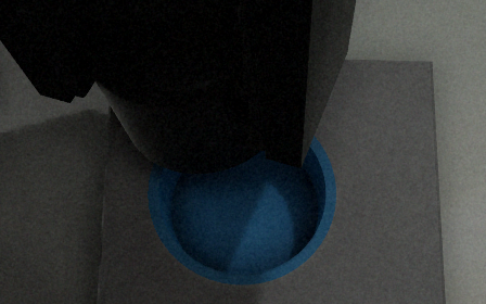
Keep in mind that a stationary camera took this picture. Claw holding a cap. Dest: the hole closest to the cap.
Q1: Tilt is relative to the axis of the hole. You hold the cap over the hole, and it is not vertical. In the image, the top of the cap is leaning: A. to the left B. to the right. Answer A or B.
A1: A
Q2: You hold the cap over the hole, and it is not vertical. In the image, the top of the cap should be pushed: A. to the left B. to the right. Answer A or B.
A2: B
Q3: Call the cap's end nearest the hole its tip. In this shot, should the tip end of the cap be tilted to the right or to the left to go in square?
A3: It should be tilted to the left.
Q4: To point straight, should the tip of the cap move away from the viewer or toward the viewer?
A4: away
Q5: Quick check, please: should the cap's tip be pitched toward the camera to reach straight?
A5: No
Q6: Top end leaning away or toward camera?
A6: away
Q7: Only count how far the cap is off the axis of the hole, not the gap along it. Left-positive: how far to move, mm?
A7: -4.3 mm
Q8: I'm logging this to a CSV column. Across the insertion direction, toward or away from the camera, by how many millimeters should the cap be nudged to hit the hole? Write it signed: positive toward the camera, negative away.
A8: 17.9
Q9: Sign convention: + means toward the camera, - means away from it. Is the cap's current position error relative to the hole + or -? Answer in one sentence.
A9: The error is -.
